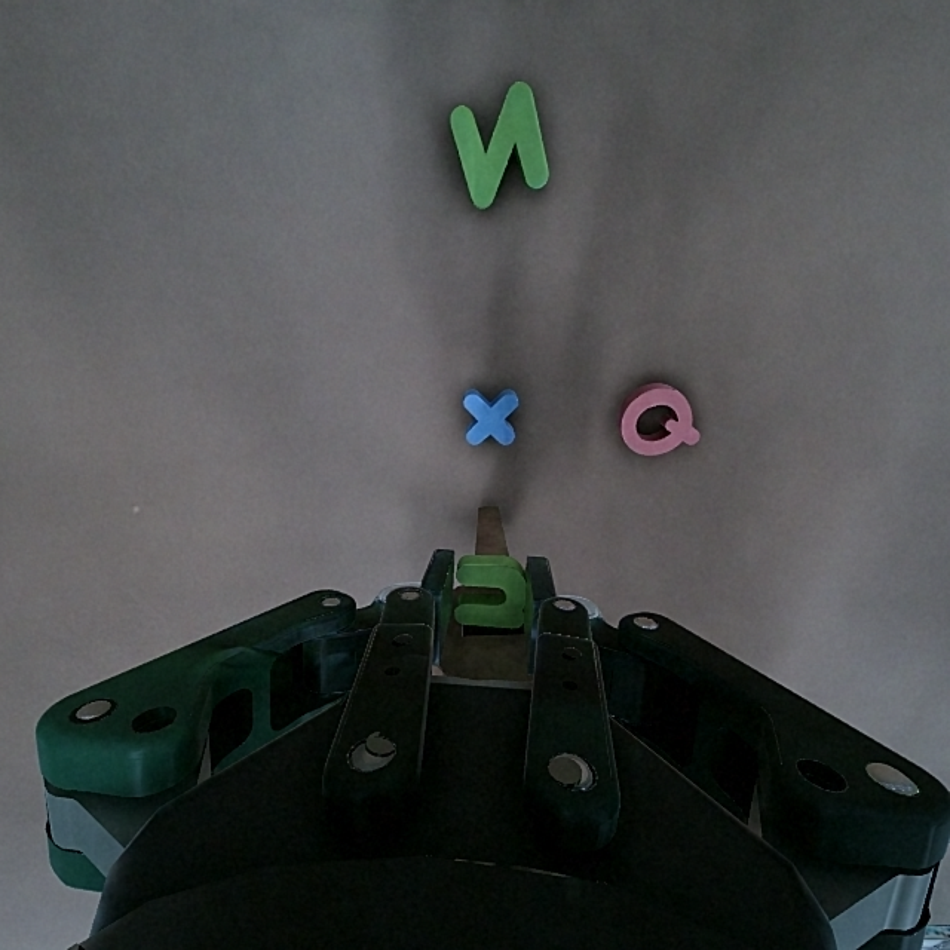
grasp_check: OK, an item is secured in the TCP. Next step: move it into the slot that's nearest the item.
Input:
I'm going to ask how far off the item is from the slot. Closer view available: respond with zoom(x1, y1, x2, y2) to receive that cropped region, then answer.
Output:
zoom(390, 550, 540, 700)
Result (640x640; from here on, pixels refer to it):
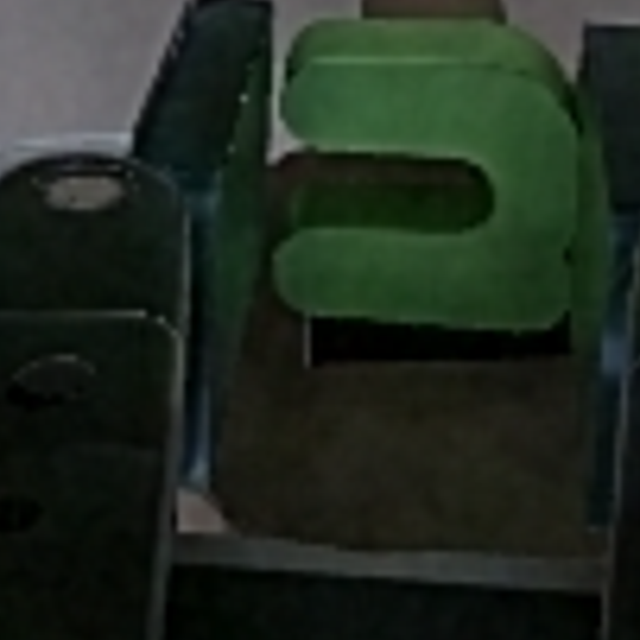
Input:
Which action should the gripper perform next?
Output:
Tilt the item's back end 13.9 degrees to the near side, pivoting on its leading end. Turn it 2.6 degrees counterclockwise, as seen from its back end. Move the item 1.9 mm right and 3.2 mm to the far side. Then guide it straight in.
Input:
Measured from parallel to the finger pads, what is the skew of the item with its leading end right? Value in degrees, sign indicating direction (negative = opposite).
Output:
2.6
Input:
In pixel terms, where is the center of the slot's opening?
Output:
[454, 318]
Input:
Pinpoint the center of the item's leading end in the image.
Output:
[430, 304]
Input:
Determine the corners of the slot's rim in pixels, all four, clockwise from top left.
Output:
[305, 283], [597, 274], [610, 355], [303, 364]
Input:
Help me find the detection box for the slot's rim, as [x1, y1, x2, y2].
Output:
[303, 274, 610, 364]
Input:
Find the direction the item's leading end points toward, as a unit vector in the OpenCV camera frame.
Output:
[0.00, 0.97, 0.23]
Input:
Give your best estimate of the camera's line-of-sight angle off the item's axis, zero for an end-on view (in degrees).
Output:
59.4 degrees
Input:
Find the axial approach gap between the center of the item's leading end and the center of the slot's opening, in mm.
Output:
4.8 mm
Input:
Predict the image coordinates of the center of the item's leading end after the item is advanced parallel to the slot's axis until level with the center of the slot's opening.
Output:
[431, 347]
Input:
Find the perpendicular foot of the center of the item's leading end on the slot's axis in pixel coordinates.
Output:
[453, 275]
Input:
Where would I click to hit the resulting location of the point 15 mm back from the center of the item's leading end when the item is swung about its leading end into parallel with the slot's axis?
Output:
[427, 161]
